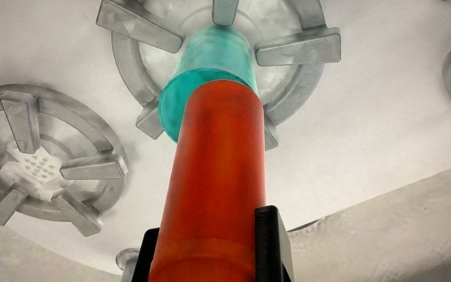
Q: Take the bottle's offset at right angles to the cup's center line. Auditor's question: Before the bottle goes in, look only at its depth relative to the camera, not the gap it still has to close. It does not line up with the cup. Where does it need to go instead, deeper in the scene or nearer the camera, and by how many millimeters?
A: Deeper in the scene, 4.7 mm
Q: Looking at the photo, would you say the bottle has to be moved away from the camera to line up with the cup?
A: Yes
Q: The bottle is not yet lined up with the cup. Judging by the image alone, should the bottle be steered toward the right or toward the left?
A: Toward the left
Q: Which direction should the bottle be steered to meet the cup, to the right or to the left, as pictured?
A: It should be steered to the left.
